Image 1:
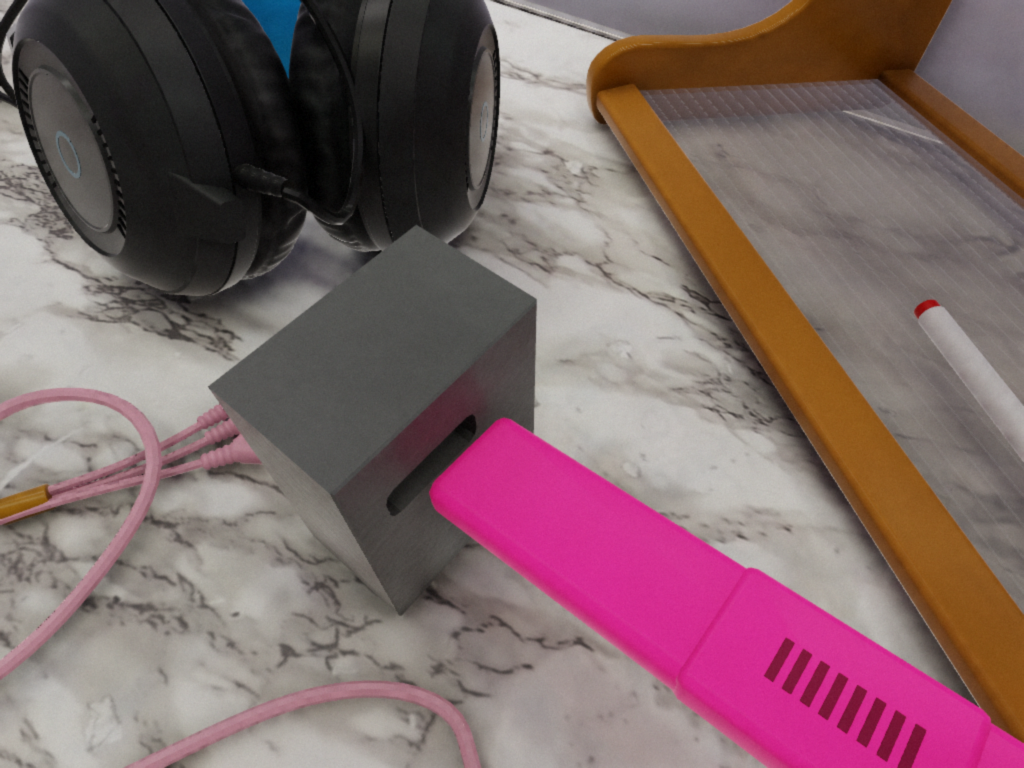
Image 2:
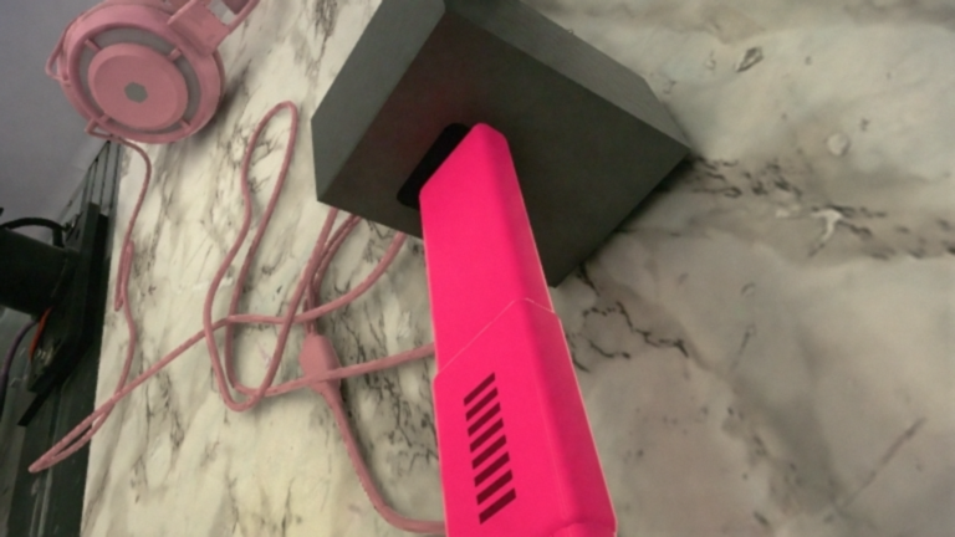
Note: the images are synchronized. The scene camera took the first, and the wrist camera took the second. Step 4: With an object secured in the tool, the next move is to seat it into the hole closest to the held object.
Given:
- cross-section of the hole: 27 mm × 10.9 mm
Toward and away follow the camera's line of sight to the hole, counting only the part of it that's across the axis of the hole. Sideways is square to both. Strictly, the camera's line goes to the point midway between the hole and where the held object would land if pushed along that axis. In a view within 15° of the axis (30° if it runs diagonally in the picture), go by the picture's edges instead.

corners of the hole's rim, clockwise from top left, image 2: [451, 118], [488, 136], [428, 214], [391, 200]
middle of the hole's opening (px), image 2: [439, 169]
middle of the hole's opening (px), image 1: [433, 464]
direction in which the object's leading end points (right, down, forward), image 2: [-0.12, -0.66, 0.74]
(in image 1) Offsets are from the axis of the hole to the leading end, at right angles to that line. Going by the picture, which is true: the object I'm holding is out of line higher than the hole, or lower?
higher
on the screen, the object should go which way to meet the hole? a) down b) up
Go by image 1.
a
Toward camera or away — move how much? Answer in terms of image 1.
3 mm toward the camera.
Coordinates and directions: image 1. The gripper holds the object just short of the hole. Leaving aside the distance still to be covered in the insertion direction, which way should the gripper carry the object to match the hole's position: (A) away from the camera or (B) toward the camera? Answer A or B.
B
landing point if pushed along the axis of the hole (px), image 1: [453, 448]
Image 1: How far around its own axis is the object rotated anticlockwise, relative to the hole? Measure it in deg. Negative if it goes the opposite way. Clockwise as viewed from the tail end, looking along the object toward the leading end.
-4
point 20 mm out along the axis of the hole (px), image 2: [453, 223]
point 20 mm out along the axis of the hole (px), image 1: [505, 521]
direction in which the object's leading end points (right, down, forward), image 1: [-0.77, -0.46, 0.45]
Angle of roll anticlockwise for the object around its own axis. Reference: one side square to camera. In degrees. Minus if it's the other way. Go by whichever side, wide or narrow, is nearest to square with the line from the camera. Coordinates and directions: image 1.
-23
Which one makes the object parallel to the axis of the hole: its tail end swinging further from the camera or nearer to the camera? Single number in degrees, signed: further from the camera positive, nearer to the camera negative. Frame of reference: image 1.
+6
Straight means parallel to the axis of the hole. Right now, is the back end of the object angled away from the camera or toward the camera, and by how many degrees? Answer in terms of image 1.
Toward the camera, 6 degrees
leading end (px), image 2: [460, 162]
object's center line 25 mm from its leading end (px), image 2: [472, 228]
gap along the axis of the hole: 4 mm
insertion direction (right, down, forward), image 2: [-0.20, -0.70, 0.68]
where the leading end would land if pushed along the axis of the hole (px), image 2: [458, 153]
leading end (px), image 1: [465, 458]
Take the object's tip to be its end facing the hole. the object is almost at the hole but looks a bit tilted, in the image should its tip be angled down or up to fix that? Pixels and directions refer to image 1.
its tip should be angled up.
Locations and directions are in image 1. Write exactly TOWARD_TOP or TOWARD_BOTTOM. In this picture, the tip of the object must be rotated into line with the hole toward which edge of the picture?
TOWARD_TOP
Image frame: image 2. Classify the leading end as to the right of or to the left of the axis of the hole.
right
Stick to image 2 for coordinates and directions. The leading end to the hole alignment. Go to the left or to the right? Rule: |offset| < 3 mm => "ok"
left
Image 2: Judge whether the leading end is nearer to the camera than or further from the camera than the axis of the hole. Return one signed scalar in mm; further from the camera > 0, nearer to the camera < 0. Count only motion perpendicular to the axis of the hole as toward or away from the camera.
-3
